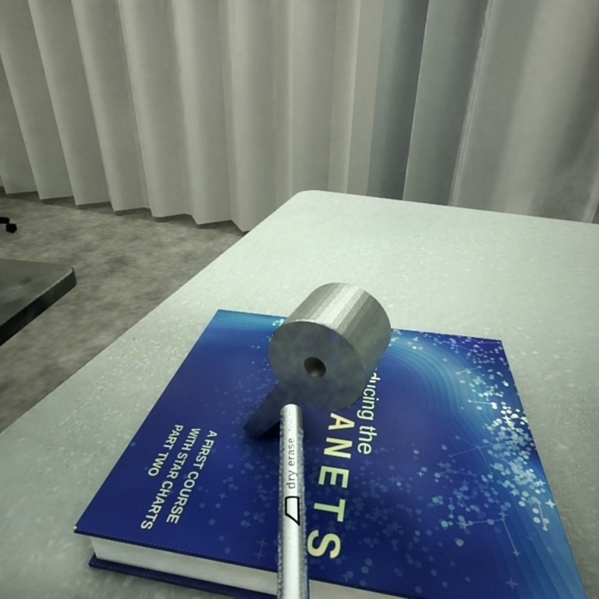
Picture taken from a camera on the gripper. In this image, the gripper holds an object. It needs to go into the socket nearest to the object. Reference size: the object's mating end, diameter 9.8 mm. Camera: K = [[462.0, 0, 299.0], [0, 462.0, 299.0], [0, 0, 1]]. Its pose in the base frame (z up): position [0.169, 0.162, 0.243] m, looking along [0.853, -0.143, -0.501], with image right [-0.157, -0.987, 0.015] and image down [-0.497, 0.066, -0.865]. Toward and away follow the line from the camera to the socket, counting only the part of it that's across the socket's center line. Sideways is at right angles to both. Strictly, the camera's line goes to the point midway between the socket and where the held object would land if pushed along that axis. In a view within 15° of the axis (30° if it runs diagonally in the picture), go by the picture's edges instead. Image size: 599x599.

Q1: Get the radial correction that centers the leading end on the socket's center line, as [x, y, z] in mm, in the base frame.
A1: [0.6, 0.9, 5.1]
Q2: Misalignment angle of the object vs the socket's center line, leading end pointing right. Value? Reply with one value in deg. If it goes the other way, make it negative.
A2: -24
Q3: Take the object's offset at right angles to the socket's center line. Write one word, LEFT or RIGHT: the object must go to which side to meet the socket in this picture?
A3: LEFT
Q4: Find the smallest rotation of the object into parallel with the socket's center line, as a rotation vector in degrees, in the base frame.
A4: [0, 0, -27]
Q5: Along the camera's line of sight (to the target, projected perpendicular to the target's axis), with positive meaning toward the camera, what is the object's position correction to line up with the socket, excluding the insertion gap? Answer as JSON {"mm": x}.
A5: {"mm": 4}
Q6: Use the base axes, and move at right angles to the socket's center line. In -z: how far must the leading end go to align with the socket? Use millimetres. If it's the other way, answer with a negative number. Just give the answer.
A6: -5
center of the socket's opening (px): [314, 367]
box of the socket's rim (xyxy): [303, 356, 325, 377]
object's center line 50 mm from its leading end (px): [292, 512]
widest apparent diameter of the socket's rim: 24 px
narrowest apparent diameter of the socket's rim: 18 px
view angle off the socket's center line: 44°
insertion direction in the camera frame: [0.43, -0.45, 0.78]
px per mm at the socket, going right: 2.1
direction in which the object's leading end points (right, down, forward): [-0.02, -0.50, 0.87]
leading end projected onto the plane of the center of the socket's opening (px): [316, 375]
